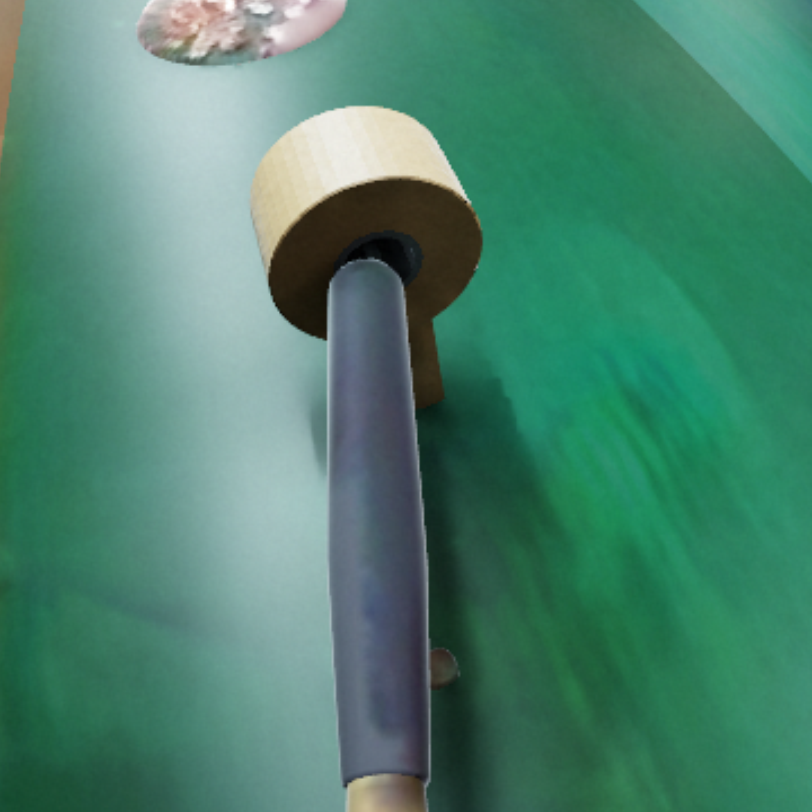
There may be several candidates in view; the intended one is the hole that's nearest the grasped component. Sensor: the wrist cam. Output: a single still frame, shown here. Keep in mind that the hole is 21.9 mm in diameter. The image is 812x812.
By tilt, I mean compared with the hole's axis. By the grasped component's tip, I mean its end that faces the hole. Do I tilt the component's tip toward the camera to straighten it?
Yes.

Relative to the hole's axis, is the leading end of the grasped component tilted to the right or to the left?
Right

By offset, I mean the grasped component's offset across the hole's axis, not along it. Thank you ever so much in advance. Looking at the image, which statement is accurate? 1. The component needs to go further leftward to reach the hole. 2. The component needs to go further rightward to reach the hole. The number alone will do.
2

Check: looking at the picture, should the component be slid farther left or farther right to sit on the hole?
Farther right
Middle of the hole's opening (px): (378, 266)
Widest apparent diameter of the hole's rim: 75 px
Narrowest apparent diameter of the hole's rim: 53 px
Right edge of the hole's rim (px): (414, 253)
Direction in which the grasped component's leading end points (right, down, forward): [-0.03, -0.72, 0.70]
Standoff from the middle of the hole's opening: 5.1 mm
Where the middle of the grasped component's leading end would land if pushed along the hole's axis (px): (361, 270)
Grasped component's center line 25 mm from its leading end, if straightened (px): (388, 344)
